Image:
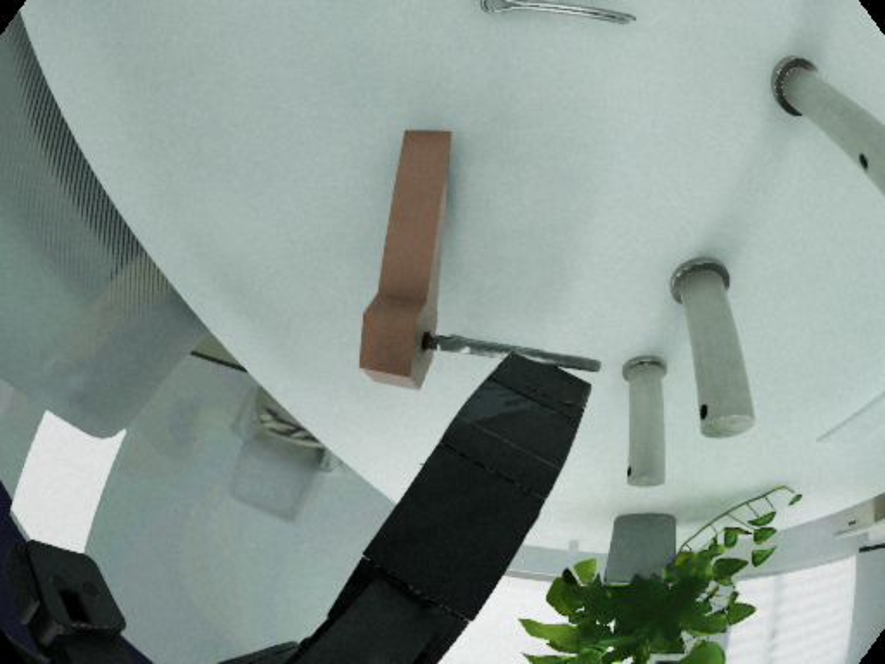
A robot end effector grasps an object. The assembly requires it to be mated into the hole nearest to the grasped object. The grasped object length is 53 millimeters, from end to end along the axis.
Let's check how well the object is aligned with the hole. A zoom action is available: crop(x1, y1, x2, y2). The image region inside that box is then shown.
crop(360, 230, 540, 410)
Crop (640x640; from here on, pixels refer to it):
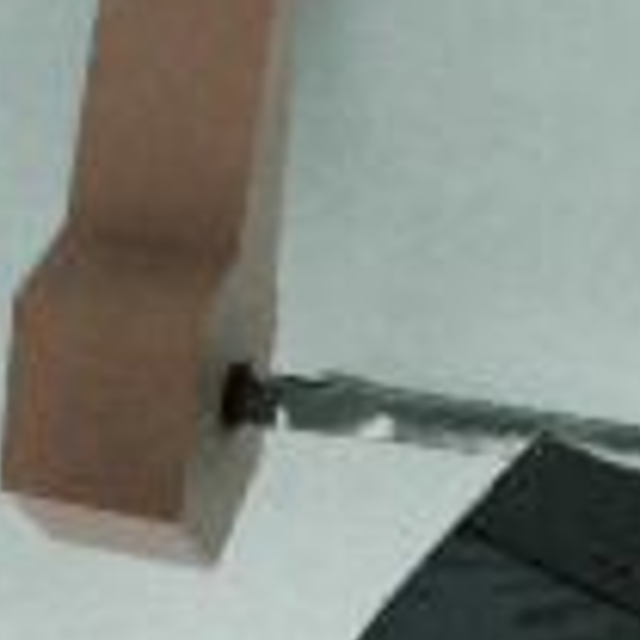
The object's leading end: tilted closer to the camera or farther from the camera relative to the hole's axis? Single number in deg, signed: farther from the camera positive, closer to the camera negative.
-1
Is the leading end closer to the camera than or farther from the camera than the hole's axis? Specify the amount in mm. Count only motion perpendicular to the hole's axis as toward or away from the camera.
Unclear from this view: somewhere between 5.0 mm closer and 5.0 mm farther. A closer look or another angle would help.
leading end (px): (239, 395)
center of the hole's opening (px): (235, 398)
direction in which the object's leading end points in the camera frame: [-0.97, -0.14, 0.18]
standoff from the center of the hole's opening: 1.1 mm
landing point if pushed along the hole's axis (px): (227, 393)
